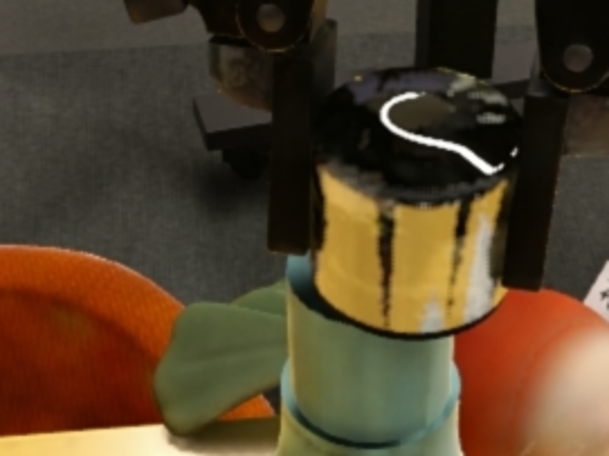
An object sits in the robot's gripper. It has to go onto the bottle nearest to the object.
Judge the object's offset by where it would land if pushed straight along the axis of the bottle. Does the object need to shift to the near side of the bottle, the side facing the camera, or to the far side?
far
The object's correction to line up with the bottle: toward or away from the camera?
Away
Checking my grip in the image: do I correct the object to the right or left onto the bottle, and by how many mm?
Left, 7.3 mm
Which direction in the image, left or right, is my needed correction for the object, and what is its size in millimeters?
Left, 7.3 mm
